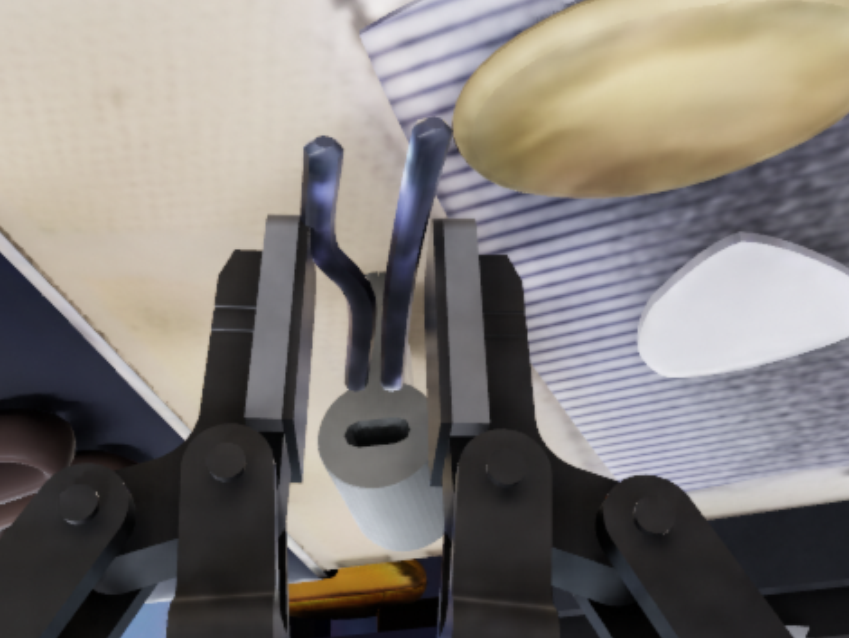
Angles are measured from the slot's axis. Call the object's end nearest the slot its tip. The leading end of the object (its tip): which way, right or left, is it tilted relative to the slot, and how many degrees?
Left, 13.0°
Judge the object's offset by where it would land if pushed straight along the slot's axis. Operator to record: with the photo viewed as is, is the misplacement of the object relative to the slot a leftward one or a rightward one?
Rightward
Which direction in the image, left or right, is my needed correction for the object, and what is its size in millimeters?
Left, 3 mm
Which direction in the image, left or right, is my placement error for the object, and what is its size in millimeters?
Right, 3 mm
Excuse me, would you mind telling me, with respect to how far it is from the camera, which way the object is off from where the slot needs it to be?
Too far from the camera
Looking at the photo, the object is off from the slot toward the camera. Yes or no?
No
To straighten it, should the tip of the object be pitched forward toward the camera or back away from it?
The tip should be pitched forward toward the camera.
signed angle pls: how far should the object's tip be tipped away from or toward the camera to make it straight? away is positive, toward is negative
-8.3°
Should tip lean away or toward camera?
toward
